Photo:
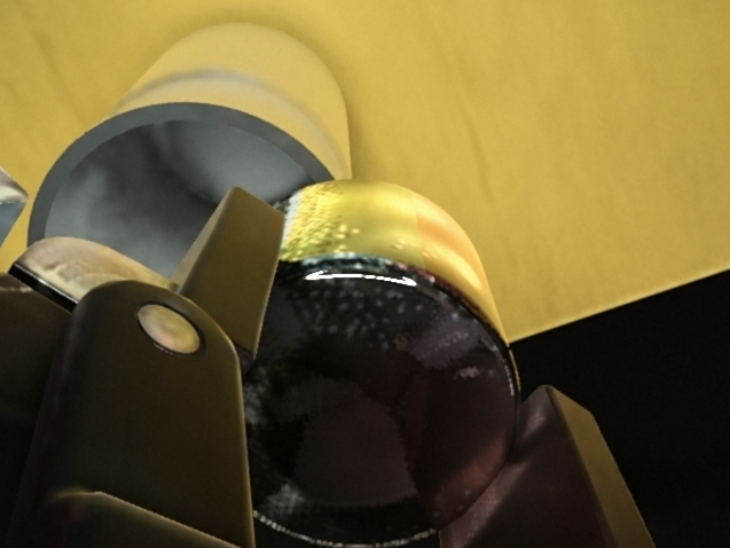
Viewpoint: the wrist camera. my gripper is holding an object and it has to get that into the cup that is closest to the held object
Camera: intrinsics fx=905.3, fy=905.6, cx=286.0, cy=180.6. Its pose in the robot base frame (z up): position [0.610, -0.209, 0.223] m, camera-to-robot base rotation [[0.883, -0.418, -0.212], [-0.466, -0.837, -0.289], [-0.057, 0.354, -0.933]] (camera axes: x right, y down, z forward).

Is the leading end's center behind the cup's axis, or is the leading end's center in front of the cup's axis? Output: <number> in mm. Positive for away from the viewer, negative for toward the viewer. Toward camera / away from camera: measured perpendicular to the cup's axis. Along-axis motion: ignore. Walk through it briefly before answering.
Leading end at [354, 302], cup at [194, 263]
Gap along the axis ≈ 23.4 mm
Pushed straight in, it lands at [352, 235]
Its miss has a component of 54.4 px toward the viewer
Scale that way ≈ 5.35 px/mm
Offset = 54.4 / 5.35 = 10.2 mm
Answer: -10.2

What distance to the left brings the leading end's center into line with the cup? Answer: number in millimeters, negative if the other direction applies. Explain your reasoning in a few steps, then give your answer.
Leading end at [354, 302], cup at [194, 263]
Gap along the axis ≈ 23.4 mm
Pushed straight in, it lands at [352, 235]
Its miss has a component of 151.8 px to the right
Scale that way ≈ 5.91 px/mm
Offset = 151.8 / 5.91 = 25.7 mm
Answer: 25.7

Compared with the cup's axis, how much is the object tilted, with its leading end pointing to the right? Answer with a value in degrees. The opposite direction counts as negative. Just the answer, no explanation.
2

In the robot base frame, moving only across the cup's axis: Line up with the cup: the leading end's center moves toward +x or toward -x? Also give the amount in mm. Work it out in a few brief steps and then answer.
Move to the right ≈ -25.7 mm, along [0.80, -0.60, 0.00]
Move away from the viewer ≈ 10.2 mm, along [-0.60, -0.80, 0.00]
x: -25.7 × 0.8 + 10.2 × -0.6 = -26.7 mm
Answer: 26.7 mm -x

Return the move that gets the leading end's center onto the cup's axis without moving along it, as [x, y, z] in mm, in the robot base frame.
[-26.7, 7.2, 0.0]

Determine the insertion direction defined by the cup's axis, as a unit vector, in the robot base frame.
[0.00, 0.00, -1.00]

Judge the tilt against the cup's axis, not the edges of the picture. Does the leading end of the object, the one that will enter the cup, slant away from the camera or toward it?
away

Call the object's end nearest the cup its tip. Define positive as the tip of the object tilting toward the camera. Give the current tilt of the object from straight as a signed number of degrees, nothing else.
-5

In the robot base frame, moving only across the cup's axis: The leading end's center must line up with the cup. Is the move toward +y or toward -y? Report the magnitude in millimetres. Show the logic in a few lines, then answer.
Move to the right ≈ -25.7 mm, along [0.80, -0.60, 0.00]
Move away from the viewer ≈ 10.2 mm, along [-0.60, -0.80, 0.00]
y: -25.7 × -0.6 + 10.2 × -0.8 = 7.3 mm
Answer: 7.3 mm +y
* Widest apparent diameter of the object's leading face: 261 px
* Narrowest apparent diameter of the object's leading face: 240 px
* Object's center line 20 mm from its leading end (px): [354, 368]
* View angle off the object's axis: 23°
